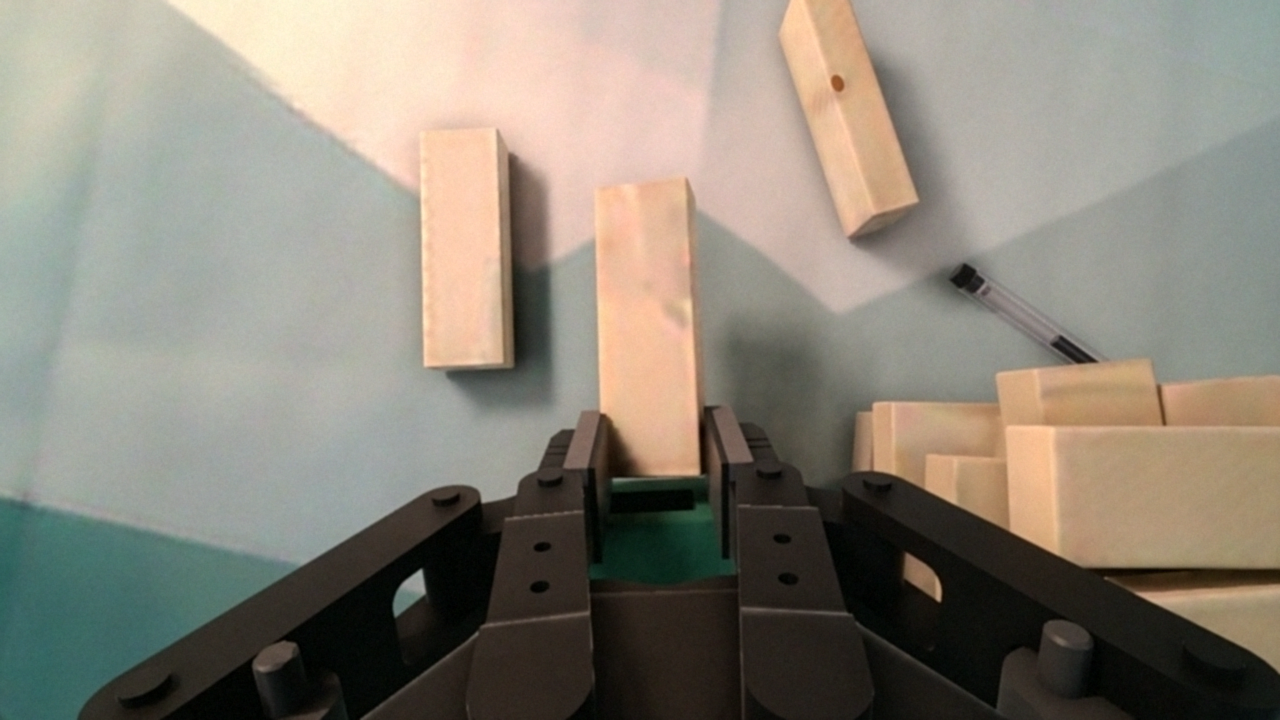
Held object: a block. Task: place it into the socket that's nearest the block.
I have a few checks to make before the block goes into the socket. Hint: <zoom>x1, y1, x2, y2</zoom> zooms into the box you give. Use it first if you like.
<zoom>430, 160, 880, 610</zoom>
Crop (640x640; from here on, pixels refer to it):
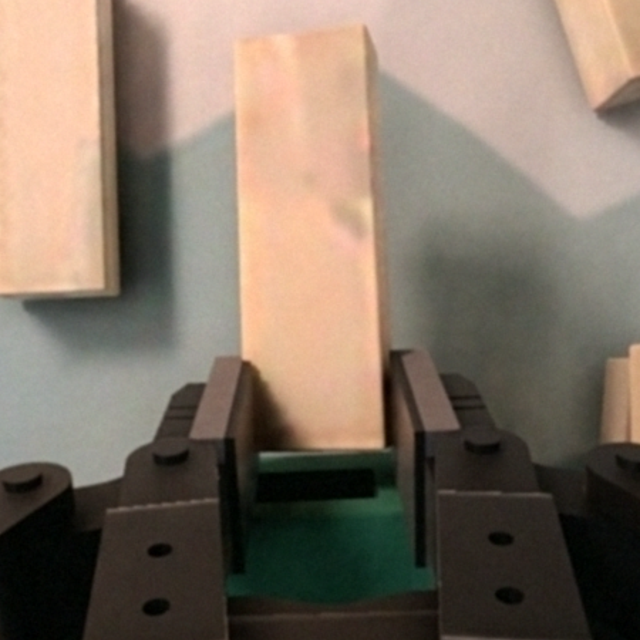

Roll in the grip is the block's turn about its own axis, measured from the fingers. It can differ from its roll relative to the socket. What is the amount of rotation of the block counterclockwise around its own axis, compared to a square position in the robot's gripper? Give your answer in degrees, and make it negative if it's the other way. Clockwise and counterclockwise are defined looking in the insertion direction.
-12

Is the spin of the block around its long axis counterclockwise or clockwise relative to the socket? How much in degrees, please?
Clockwise, 13°

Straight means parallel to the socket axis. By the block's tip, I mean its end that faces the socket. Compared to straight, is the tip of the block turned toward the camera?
Yes

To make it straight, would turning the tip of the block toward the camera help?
No

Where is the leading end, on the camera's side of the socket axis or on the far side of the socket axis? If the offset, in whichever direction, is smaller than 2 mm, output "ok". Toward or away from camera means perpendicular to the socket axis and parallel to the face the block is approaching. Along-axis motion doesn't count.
ok

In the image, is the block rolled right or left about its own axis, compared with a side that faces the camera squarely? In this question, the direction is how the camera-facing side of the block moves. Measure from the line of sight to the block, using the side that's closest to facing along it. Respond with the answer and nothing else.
Left

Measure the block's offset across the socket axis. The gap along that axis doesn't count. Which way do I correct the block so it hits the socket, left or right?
left

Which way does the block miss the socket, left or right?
right

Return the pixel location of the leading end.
x=322, y=449

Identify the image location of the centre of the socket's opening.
x=304, y=485

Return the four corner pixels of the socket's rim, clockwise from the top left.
x=235, y=473, x=372, y=467, x=380, y=498, x=228, y=504

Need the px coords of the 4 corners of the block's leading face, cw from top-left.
x=243, y=453, x=266, y=448, x=397, y=445, x=386, y=450

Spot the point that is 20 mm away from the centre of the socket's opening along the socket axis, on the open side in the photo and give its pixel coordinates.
x=299, y=375

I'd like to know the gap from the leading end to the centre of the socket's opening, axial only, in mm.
6 mm

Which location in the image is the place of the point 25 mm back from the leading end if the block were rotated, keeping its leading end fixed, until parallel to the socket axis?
x=316, y=310

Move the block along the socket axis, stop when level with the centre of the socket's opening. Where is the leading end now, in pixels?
x=324, y=483

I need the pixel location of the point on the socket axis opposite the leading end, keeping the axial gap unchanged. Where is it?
x=302, y=450
